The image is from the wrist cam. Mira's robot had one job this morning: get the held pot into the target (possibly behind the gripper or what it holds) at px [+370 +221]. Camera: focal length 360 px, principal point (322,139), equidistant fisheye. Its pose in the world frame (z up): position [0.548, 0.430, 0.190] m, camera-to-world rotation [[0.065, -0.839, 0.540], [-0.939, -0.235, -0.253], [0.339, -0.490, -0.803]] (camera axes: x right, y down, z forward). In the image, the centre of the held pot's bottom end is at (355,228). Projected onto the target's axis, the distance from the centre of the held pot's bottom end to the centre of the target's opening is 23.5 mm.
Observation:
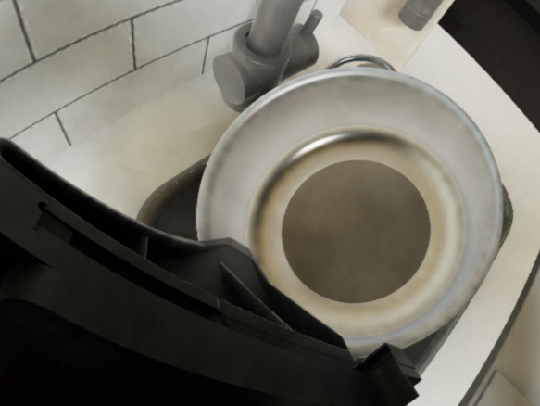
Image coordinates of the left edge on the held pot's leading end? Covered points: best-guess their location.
(265,230)
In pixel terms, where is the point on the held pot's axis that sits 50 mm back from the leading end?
(344,194)
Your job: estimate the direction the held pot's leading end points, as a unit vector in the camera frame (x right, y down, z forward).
[0.16, 0.48, 0.86]
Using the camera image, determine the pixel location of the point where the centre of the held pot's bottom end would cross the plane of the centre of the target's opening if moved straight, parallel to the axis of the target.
(337,239)
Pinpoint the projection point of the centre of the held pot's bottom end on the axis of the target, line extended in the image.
(389,208)
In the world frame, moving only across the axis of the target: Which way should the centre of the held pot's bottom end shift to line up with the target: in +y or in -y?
-y
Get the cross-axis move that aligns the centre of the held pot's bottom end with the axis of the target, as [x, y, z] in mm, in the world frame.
[14.5, -20.5, 0.0]
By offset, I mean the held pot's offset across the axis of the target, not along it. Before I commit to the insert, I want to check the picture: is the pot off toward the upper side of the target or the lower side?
It's off toward the lower side in the picture.
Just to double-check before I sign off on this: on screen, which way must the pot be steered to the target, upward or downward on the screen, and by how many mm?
Upward, 13 mm
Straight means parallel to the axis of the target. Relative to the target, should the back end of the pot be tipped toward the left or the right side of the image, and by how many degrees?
Toward the right side, 29 degrees
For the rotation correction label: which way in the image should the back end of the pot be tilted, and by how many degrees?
Right, 29°
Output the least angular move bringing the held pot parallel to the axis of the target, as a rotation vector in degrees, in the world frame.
[29, 4, 0]
